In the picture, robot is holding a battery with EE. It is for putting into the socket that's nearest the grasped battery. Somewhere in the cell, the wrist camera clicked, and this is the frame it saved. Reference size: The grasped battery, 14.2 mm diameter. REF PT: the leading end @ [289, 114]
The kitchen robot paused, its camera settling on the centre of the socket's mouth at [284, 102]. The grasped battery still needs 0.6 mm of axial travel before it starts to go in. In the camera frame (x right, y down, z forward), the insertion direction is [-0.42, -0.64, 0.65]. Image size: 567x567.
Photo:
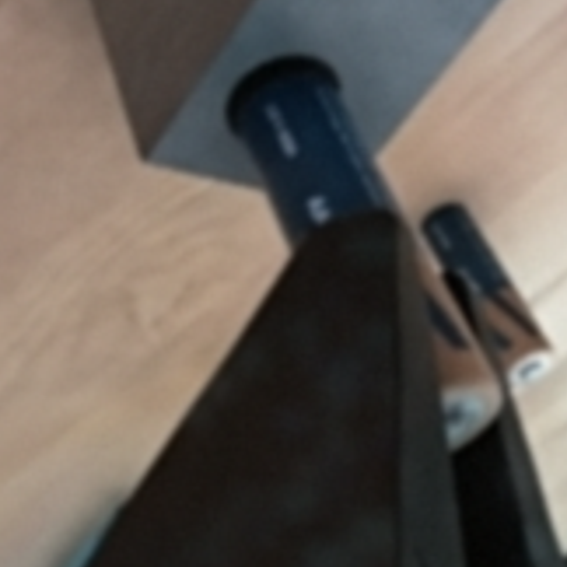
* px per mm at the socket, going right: 7.6
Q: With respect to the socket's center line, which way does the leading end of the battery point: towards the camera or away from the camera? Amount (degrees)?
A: 0 deg
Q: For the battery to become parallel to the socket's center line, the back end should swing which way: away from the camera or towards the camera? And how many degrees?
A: 0 deg
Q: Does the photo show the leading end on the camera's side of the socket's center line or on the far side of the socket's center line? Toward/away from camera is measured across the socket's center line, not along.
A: far side
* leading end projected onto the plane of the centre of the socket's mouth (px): [288, 111]
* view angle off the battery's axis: 45 deg
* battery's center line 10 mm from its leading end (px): [314, 164]
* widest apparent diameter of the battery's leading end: 108 px
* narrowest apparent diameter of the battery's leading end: 75 px
